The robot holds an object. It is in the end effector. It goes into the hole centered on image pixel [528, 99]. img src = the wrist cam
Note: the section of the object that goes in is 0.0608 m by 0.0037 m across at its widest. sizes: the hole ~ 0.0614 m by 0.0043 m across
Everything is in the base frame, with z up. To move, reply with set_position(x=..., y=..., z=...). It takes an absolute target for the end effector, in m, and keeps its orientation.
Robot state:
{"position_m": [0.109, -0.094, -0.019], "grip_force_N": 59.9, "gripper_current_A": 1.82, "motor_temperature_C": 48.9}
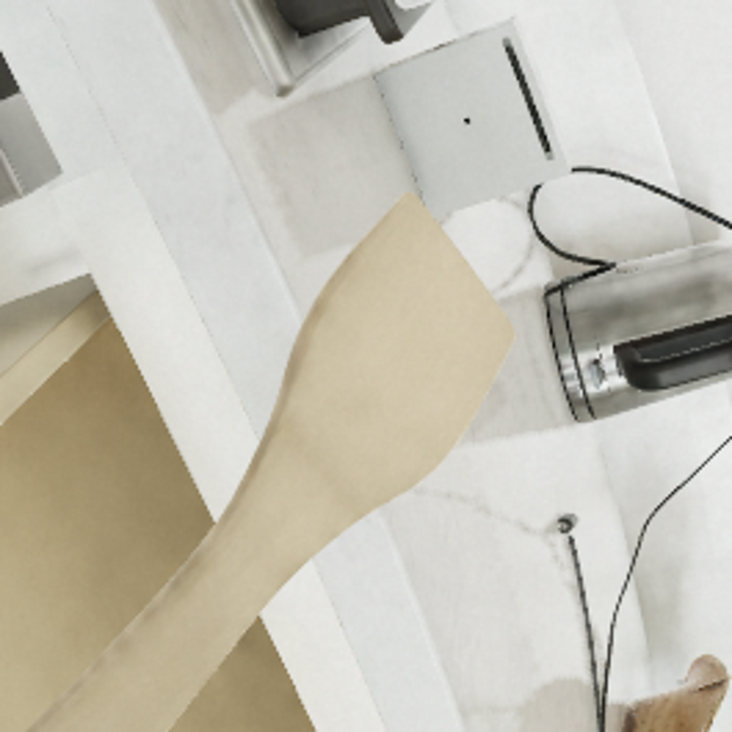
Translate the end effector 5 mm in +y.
set_position(x=0.109, y=-0.089, z=-0.019)
